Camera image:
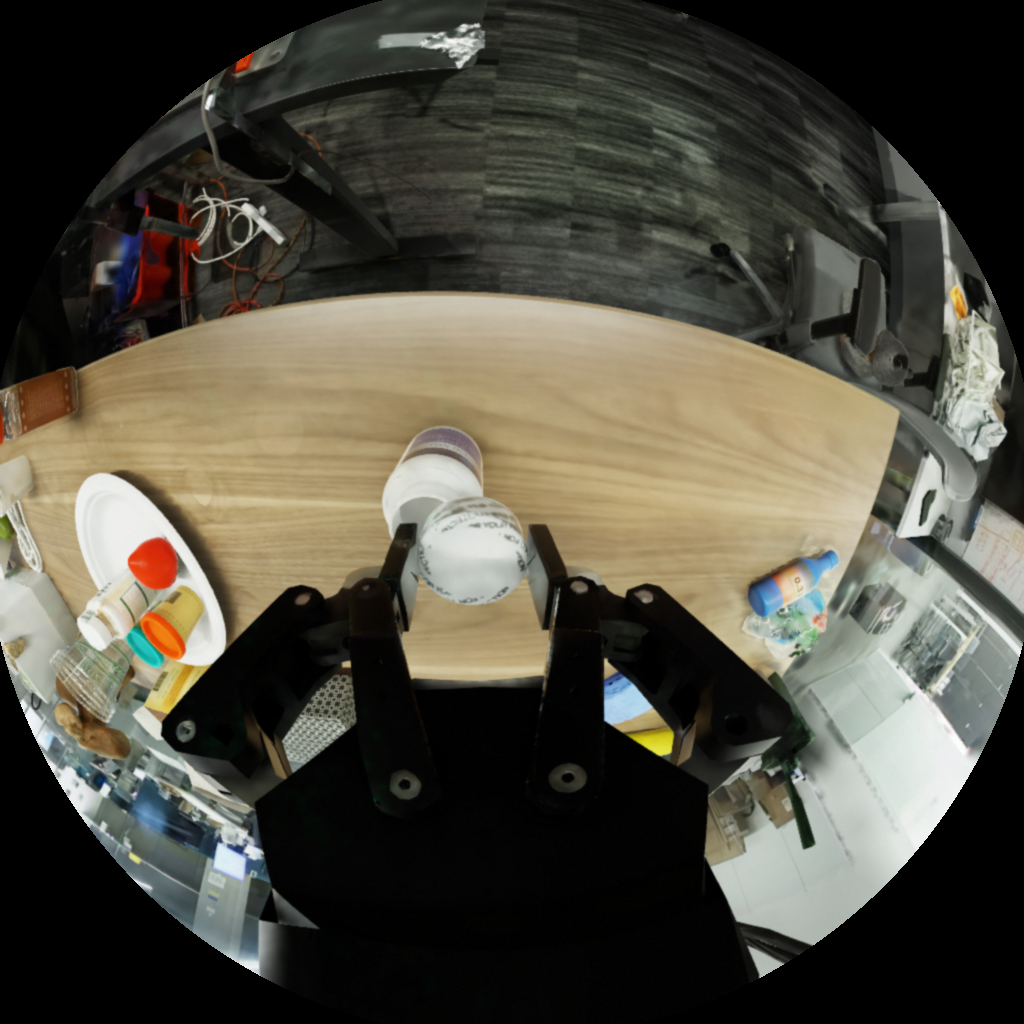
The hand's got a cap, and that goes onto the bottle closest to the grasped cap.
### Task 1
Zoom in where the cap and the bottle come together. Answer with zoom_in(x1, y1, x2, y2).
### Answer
zoom_in(330, 400, 590, 660)
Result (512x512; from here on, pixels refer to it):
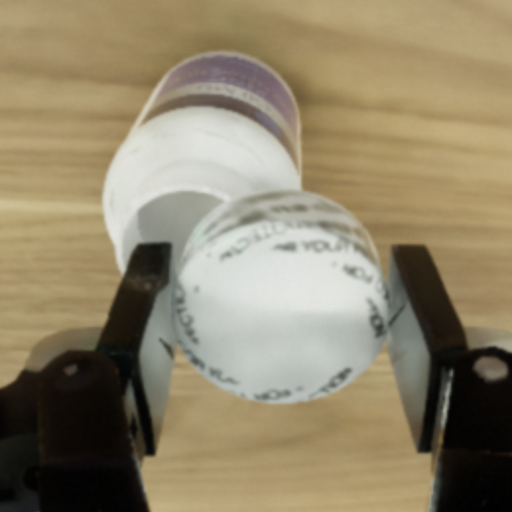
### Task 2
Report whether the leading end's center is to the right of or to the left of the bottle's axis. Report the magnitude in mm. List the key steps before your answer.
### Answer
Leading end at [280, 274], bottle at [190, 255]
Gap along the axis ≈ 2.9 mm
Pushed straight on, it lands at [280, 267]
Its miss has a component of 90.8 px right
Scale that way ≈ 4.96 px/mm
Offset = 90.8 / 4.96 = 18.3 mm
So: 18.3 mm right
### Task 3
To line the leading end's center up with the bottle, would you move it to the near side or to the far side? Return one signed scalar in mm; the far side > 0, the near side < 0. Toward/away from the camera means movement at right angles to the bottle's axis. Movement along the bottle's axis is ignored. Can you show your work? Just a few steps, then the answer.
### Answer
Leading end at [280, 274], bottle at [190, 255]
Gap along the axis ≈ 2.9 mm
Pushed straight on, it lands at [280, 267]
Its miss has a component of 0.7 px to the far side
Scale that way ≈ 4.32 px/mm
Offset = 0.7 / 4.32 = 0.2 mm
So: -0.2
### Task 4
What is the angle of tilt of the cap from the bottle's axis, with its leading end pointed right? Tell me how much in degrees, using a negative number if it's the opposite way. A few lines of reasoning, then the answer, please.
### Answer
Leading end at [280, 274]
10 mm back along its center line: [281, 302]
If it were straight, that would be at [280, 302]
The difference has a component of 0.5 px right
At about 5.36 px/mm, that's 0.5 / 5.36 = 0.1 mm
Its tail end leans asin(0.1 / 10) = 1° that way, so its leading end points left
So: -1
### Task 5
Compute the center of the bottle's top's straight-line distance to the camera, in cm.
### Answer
14.5 cm
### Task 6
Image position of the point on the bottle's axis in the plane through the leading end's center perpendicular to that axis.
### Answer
[189, 262]
